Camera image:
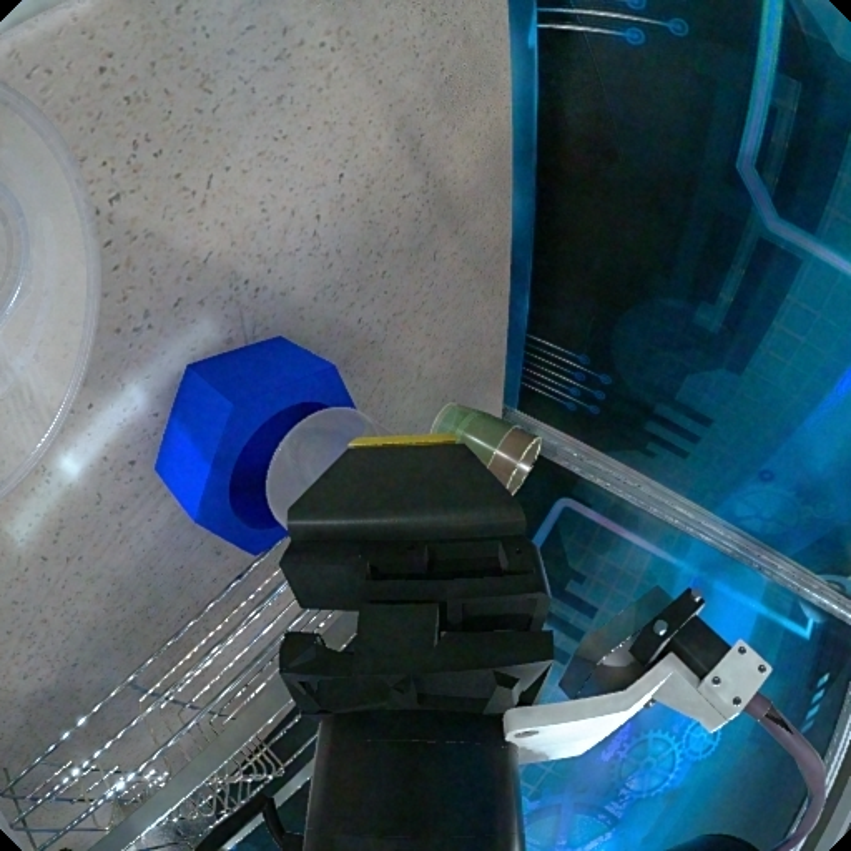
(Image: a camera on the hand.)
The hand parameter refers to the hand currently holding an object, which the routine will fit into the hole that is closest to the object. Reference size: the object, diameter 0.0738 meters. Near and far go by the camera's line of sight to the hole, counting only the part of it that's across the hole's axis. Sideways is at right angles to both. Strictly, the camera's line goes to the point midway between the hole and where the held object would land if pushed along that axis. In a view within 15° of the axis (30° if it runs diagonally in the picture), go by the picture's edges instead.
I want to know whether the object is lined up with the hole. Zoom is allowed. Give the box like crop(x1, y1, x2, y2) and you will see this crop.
crop(180, 320, 460, 600)
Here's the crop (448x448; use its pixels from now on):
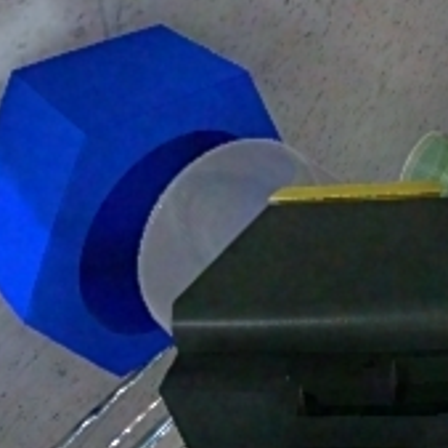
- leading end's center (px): [238, 244]
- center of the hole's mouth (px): [177, 238]
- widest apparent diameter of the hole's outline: 234 px
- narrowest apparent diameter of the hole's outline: 143 px
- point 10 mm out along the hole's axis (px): [197, 254]
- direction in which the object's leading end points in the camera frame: [-0.70, -0.33, 0.63]
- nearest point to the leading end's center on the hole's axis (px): [200, 257]
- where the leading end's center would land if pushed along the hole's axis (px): [214, 227]
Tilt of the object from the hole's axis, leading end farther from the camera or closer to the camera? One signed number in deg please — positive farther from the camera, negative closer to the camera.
15
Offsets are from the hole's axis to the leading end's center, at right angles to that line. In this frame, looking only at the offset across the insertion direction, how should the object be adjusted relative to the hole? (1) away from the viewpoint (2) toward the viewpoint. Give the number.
2
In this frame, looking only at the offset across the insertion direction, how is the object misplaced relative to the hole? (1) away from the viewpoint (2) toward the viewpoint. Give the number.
1
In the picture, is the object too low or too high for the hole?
It's too high in the picture.
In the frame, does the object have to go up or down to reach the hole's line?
It has to go down in the frame.
